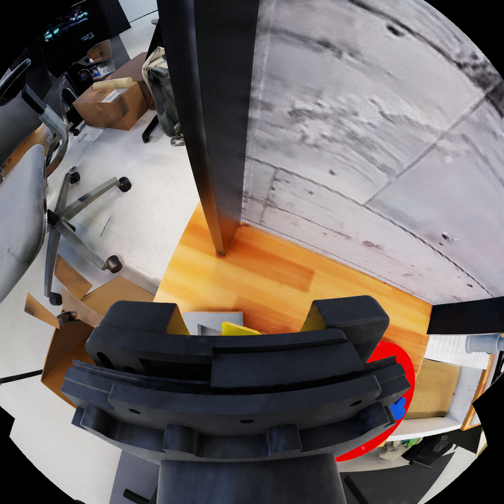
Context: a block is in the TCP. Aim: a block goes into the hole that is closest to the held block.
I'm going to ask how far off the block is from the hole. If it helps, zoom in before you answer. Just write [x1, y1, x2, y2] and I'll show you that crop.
[190, 280, 320, 410]
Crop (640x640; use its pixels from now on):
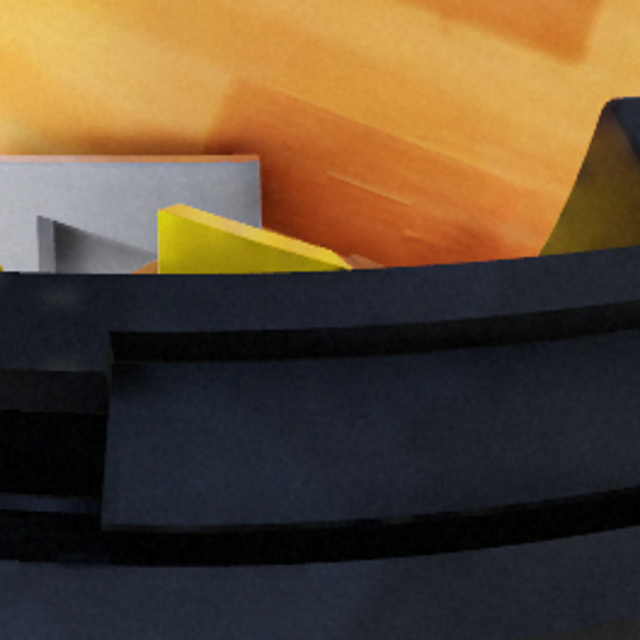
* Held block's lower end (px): [259, 336]
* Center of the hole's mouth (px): [116, 339]
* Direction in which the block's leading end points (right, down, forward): [-0.05, 0.30, 0.95]
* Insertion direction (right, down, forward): [-0.06, 0.23, 0.97]
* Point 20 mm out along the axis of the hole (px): [104, 364]
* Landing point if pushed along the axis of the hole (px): [256, 305]
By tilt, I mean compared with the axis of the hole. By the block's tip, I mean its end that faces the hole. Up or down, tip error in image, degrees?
Down 5°
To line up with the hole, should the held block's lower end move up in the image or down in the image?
Down
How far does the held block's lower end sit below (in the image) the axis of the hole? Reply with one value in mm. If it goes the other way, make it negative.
-8.0
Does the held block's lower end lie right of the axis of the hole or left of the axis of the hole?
Right
